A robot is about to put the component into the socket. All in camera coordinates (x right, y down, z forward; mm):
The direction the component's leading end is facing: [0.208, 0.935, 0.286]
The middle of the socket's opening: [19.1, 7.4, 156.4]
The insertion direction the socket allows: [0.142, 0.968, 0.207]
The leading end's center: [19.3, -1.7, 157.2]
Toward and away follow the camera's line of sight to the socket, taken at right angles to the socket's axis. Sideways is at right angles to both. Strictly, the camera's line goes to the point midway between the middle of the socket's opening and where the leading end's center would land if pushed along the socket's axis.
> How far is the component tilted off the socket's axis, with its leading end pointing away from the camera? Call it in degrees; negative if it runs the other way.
+5
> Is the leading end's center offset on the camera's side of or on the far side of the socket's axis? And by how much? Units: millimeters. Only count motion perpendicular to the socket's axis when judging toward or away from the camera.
far side, 2.8 mm
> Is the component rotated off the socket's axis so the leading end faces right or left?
right
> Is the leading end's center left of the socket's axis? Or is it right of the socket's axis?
right
